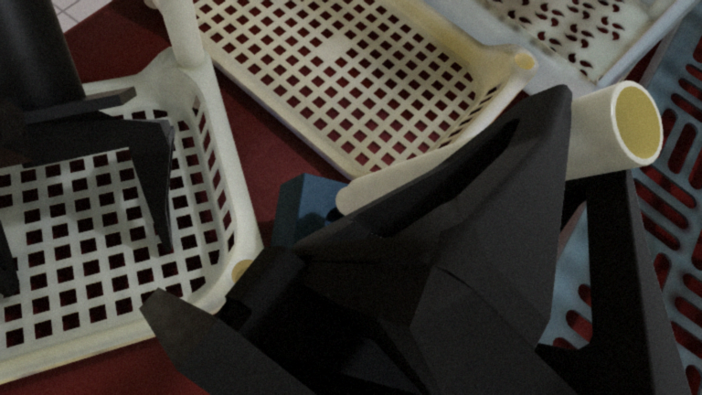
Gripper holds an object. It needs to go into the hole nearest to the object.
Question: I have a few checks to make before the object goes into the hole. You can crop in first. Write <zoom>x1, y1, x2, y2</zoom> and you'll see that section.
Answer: <zoom>240, 120, 430, 310</zoom>
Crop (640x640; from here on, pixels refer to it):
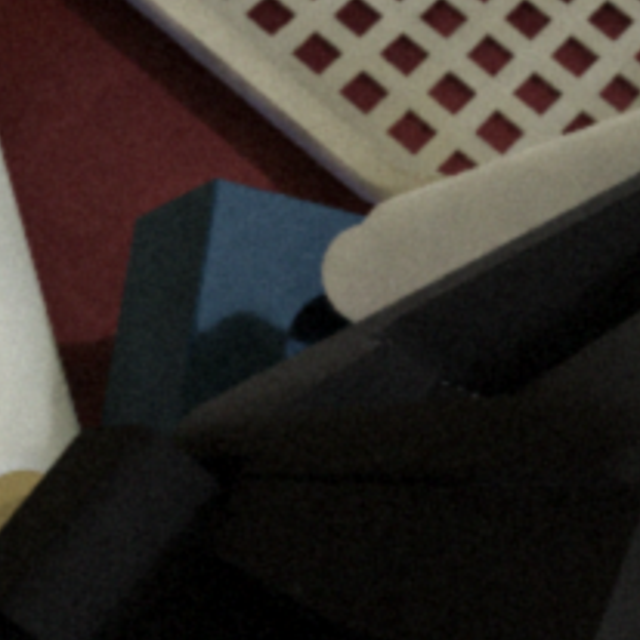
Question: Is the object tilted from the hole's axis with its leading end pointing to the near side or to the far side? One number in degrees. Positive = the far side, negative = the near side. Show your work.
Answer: If it were straight, the object would be seen about 28° from end-on
It's seen about 29° from end-on
Its tail end leans 29 - 28 = 1° to the far side, so its leading end points to the near side
Final answer: -1
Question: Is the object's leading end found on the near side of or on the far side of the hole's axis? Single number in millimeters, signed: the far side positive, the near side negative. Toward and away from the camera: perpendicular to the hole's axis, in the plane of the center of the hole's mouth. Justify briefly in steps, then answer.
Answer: Leading end at (367, 275), hole at (343, 353)
Gap along the axis ≈ 27.6 mm
Pushed straight in, it lands at (290, 297)
Its miss has a component of 38.0 px to the near side
Scale that way ≈ 5.48 px/mm
Offset = 38.0 / 5.48 = 6.9 mm
Final answer: -6.9
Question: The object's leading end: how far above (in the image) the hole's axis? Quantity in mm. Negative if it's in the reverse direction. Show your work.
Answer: Leading end at (367, 275), hole at (343, 353)
Gap along the axis ≈ 27.6 mm
Pushed straight in, it lands at (290, 297)
Its miss has a component of 66.5 px toward the top of the picture
Scale that way ≈ 6.06 px/mm
Offset = 66.5 / 6.06 = 11.0 mm
Final answer: 11.0
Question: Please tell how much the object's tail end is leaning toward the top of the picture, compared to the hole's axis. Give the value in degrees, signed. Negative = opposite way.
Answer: 0
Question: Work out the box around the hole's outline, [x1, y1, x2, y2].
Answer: [285, 290, 399, 416]
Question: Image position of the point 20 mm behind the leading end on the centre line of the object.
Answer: (434, 256)
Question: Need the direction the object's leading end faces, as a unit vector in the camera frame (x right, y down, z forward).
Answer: [-0.47, 0.13, 0.87]
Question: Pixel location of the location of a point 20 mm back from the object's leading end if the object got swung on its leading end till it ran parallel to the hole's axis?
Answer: (433, 255)
